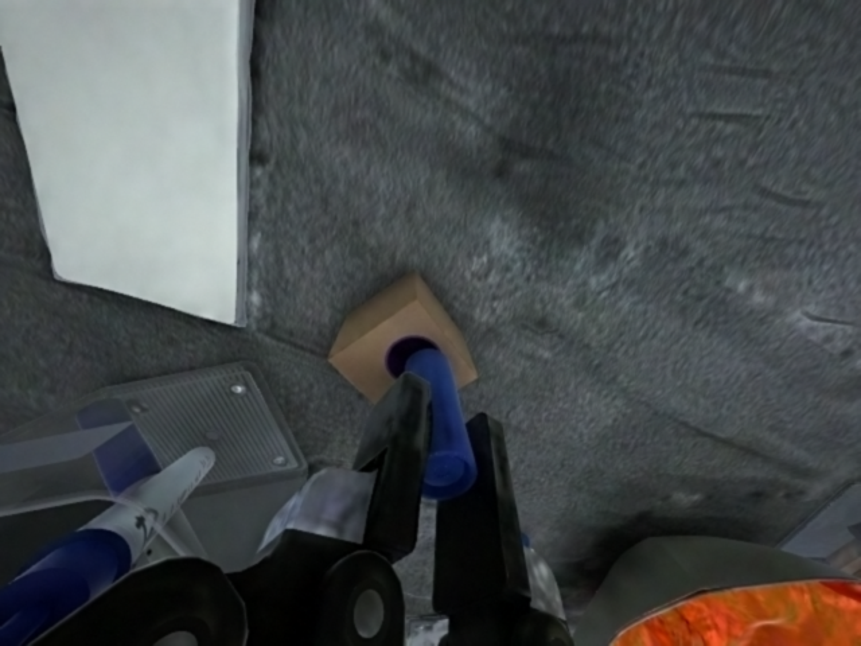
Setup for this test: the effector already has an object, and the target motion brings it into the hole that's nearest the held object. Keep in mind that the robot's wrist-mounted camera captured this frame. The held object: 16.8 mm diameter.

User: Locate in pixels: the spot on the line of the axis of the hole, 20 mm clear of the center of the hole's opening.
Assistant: [415, 396]

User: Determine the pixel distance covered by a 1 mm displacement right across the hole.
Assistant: 2.7

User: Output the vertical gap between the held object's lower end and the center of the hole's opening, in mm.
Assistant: 2.5 mm

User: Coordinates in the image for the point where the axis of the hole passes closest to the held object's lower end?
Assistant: [414, 364]

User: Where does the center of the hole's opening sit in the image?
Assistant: [414, 361]

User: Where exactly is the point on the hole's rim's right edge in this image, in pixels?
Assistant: [440, 358]

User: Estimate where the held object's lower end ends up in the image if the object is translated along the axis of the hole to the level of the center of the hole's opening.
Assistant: [427, 364]

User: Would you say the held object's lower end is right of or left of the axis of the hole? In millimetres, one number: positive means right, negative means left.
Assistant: 4.8

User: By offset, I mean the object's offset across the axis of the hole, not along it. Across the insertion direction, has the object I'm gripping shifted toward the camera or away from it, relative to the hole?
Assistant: It has shifted away from the camera.

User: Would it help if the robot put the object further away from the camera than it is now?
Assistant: No

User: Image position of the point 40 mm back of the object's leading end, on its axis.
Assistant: [440, 460]

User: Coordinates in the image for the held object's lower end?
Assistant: [427, 368]

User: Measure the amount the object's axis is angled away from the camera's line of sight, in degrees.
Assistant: 33°

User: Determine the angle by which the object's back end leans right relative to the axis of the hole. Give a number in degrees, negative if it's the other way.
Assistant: 1
